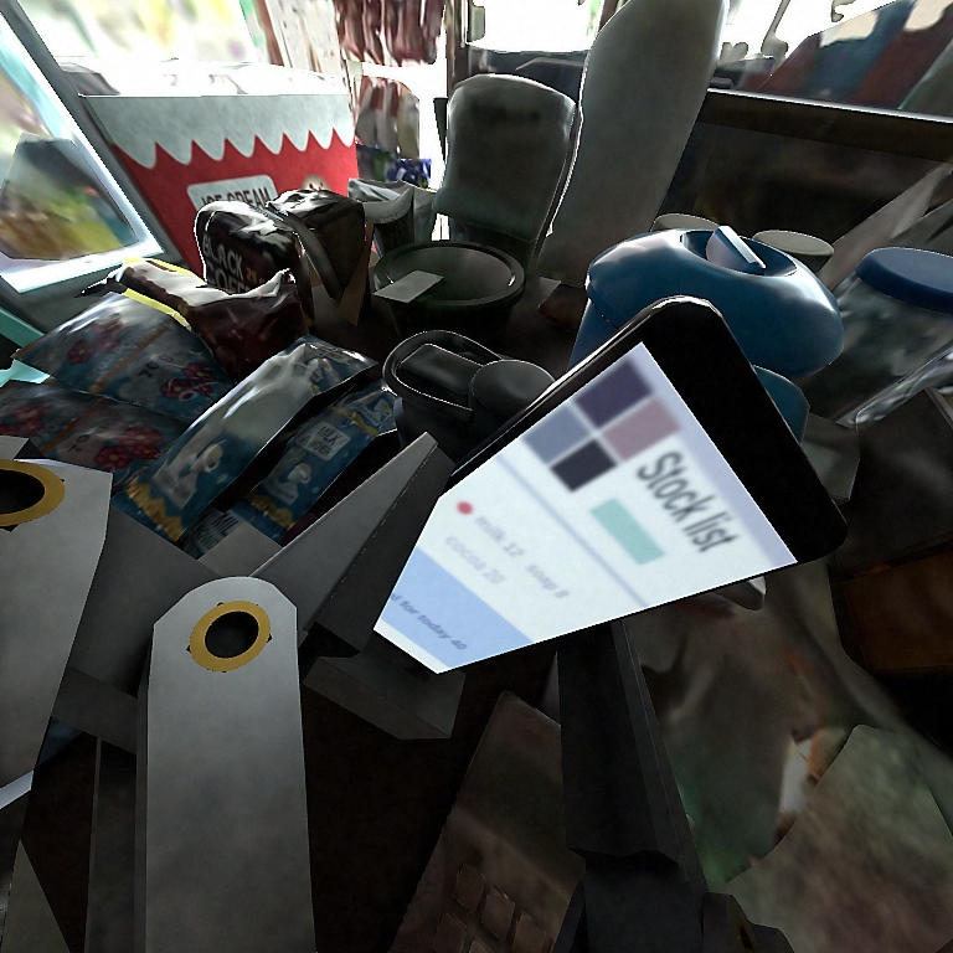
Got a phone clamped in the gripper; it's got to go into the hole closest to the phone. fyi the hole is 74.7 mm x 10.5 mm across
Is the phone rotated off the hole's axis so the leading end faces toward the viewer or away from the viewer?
Toward
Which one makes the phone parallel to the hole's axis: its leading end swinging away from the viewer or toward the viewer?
Away
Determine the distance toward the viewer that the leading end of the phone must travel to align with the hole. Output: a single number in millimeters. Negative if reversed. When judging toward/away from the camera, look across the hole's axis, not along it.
2.2
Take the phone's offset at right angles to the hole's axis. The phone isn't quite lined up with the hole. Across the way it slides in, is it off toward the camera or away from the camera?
away
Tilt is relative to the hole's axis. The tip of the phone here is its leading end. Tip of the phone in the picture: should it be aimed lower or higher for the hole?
higher
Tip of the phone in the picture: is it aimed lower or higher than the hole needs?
lower
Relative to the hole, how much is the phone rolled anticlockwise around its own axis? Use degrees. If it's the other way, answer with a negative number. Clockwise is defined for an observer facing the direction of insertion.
-0.6
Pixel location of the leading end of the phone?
(379, 628)
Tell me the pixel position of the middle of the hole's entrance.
(371, 633)
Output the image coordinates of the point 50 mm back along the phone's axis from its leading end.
(448, 593)
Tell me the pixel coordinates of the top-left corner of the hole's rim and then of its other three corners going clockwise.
(311, 577), (435, 662), (427, 684), (294, 598)
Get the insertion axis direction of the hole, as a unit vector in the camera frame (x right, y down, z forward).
[-0.67, 0.49, 0.56]
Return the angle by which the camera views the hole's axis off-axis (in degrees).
27.9°
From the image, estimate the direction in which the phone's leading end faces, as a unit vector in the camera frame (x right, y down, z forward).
[-0.69, 0.52, 0.50]
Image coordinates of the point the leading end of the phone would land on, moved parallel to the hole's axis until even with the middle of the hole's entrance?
(375, 630)
